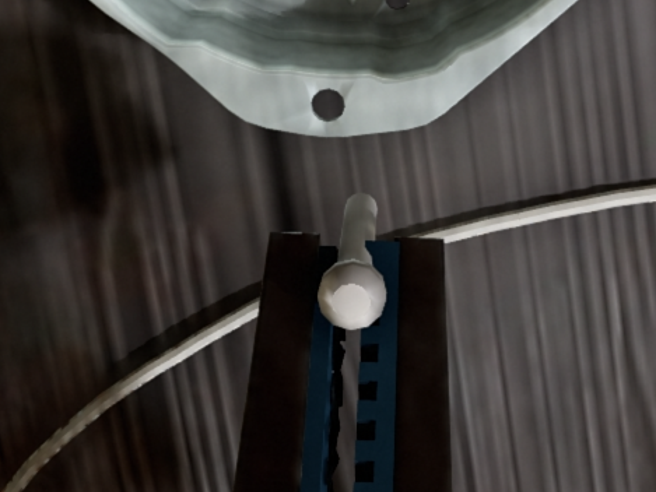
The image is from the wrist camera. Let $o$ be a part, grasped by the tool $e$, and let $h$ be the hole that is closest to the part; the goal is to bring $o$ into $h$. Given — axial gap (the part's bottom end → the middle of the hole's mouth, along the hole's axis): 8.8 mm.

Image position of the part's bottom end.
[361, 206]
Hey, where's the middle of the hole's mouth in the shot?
[327, 105]
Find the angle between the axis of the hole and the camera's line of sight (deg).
16.7 degrees
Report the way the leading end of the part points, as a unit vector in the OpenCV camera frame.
[0.01, -0.16, 0.99]
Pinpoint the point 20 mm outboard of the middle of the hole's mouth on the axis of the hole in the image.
[317, 152]
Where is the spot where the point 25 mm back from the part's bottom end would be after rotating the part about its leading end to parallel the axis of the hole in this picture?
[354, 293]
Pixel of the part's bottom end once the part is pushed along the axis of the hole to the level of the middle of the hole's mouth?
[363, 182]
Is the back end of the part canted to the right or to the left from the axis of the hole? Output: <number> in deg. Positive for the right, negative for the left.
-0.7
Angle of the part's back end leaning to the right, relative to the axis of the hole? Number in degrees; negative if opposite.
-0.7
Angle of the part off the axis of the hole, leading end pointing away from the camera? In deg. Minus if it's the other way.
0.2
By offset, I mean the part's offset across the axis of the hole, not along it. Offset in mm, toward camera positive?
-10.4 mm
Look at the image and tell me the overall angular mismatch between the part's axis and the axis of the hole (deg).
0.7 degrees
